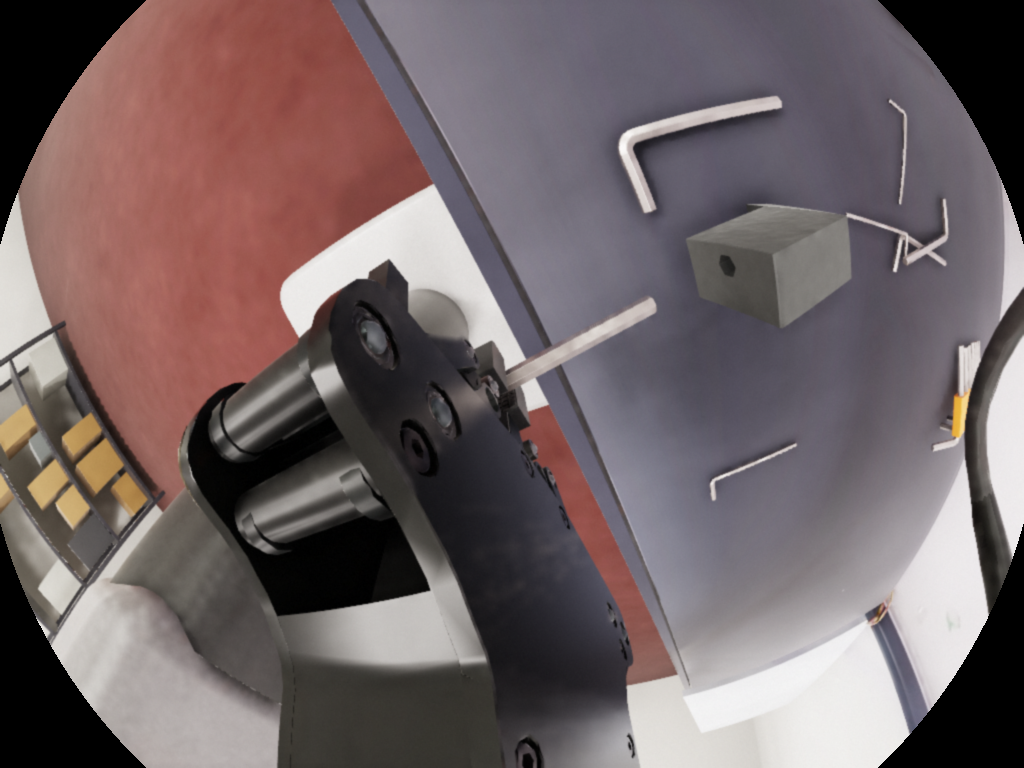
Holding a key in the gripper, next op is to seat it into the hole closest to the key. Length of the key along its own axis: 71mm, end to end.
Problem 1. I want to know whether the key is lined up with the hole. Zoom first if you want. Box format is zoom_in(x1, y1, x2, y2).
zoom_in(550, 180, 810, 440)
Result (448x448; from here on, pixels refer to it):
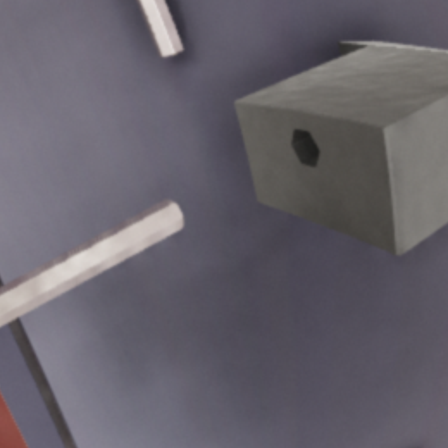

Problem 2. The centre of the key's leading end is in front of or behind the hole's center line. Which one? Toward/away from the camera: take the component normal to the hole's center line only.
Behind

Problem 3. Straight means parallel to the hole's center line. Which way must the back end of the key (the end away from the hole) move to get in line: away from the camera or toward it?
Toward it

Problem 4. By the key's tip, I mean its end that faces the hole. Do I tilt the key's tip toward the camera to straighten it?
No.

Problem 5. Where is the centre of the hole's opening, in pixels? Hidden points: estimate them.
(305, 148)

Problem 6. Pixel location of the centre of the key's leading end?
(176, 212)

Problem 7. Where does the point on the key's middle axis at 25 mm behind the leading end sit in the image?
(41, 284)

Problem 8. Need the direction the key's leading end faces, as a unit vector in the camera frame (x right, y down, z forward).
[0.88, -0.47, -0.08]

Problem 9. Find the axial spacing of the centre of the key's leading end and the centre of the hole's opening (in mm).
26.7 mm

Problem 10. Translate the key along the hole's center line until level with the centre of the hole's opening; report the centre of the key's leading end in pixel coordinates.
(292, 154)

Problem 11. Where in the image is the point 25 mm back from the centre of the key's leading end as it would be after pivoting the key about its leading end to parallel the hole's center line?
(41, 280)
